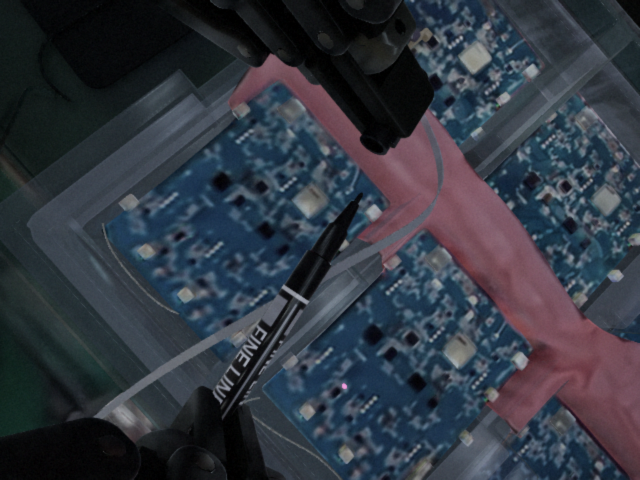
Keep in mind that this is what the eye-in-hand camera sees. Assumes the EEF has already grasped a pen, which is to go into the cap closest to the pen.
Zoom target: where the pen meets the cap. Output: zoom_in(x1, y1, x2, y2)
zoom_in(310, 130, 470, 290)
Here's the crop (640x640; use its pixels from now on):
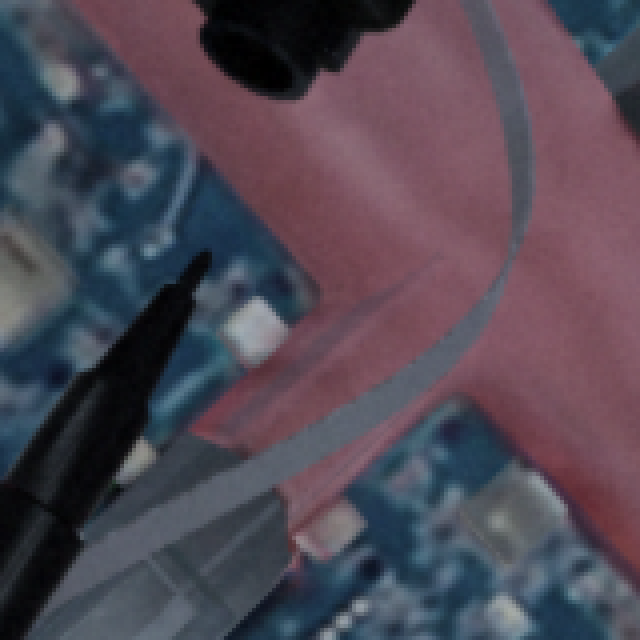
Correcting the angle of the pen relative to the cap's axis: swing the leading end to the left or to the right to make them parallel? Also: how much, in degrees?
Left, 1 deg
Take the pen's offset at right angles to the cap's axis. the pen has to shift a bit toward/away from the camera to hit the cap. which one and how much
away, 2.1 mm
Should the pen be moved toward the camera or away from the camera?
away from the camera
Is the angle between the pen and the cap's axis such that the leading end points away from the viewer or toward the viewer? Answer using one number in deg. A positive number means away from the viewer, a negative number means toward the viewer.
-1
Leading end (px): (209, 251)
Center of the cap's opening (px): (253, 61)
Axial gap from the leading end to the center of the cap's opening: 17.5 mm
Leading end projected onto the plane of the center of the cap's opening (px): (314, 87)
